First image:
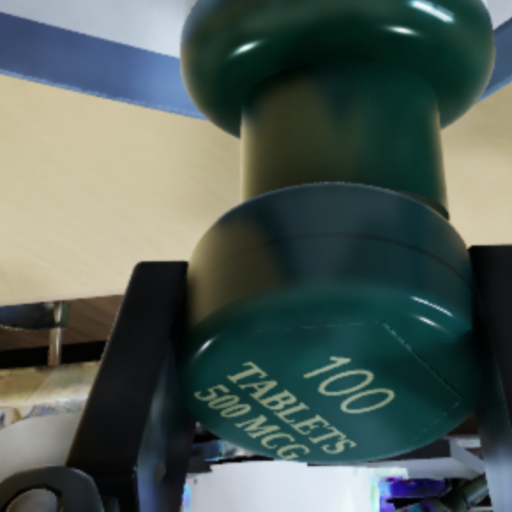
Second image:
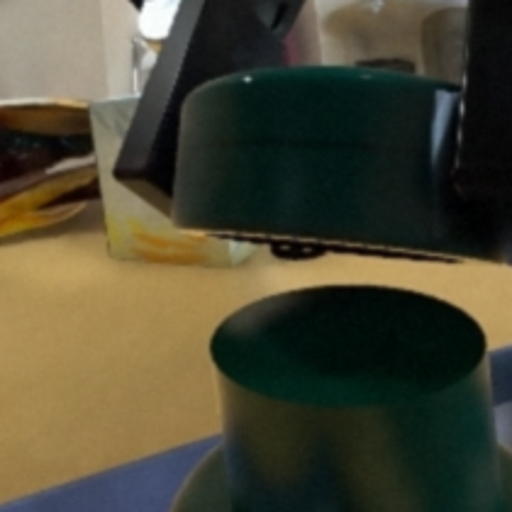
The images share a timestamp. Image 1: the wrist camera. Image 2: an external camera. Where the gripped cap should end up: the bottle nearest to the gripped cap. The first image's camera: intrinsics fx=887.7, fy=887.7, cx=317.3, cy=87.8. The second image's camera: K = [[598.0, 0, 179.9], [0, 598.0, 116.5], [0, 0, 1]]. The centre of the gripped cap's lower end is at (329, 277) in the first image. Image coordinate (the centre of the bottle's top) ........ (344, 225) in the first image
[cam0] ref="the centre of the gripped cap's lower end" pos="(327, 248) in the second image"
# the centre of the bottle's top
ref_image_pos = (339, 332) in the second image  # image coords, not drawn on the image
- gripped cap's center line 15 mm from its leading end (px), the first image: (332, 372)
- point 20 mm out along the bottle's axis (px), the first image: (351, 364)
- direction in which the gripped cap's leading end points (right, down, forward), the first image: [-0.01, -0.64, 0.76]
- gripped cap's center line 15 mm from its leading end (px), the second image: (334, 130)
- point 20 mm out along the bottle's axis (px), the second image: (319, 166)
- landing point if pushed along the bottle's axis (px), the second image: (335, 316)
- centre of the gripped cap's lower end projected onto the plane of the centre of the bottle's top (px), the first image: (327, 217)
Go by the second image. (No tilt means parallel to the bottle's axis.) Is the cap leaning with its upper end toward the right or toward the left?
Its upper end is leaning toward the right.
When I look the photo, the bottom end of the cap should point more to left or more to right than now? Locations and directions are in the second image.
right
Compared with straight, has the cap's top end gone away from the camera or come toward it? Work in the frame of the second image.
Away
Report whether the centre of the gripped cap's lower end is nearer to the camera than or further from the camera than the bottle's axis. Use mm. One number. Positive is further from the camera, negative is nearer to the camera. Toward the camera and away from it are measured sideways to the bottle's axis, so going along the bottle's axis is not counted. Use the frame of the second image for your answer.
4.6
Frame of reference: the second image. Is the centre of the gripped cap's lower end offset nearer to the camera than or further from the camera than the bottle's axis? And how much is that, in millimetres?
further, 4.6 mm
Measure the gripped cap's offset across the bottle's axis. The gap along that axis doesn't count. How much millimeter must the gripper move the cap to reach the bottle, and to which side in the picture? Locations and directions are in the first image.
2.4 mm to the right
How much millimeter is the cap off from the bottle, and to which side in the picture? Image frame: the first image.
2.4 mm to the left
